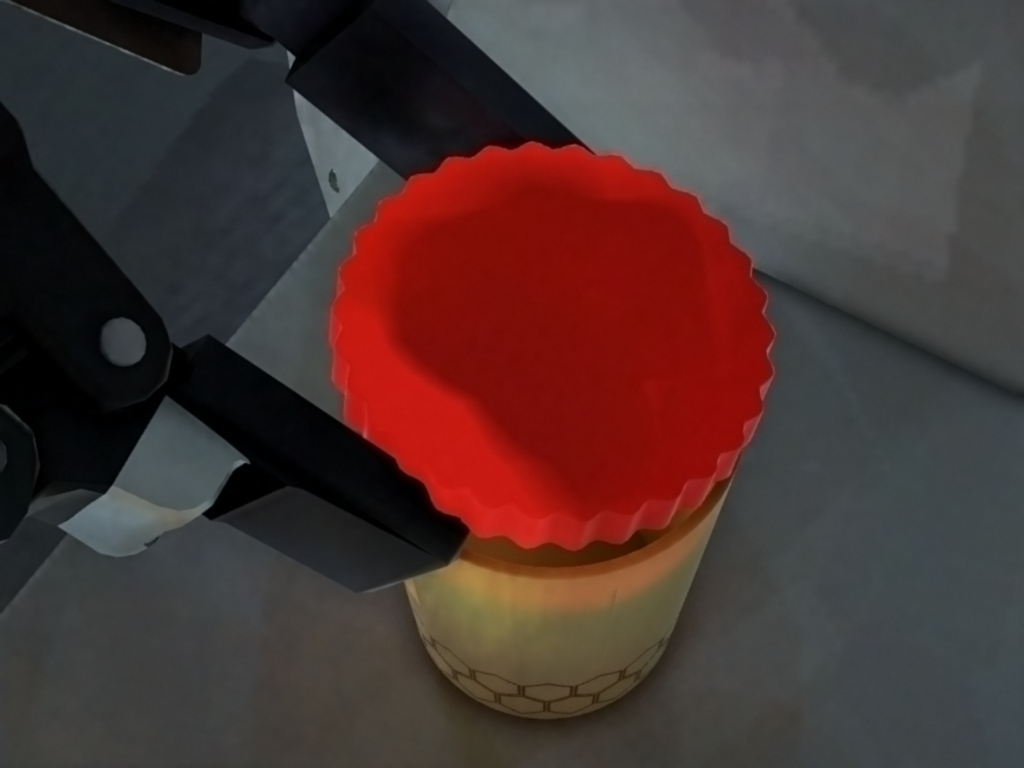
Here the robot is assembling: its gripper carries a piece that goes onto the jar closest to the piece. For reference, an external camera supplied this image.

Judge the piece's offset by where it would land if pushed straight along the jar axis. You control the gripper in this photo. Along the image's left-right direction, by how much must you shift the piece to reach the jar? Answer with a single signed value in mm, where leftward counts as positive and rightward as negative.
-0.7 mm
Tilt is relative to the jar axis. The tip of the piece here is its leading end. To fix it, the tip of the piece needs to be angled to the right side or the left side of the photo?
It needs to be angled to the right side.
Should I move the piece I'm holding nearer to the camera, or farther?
I should move it nearer.
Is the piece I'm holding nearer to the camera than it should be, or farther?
It's farther than it should be.
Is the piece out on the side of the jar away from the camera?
Yes
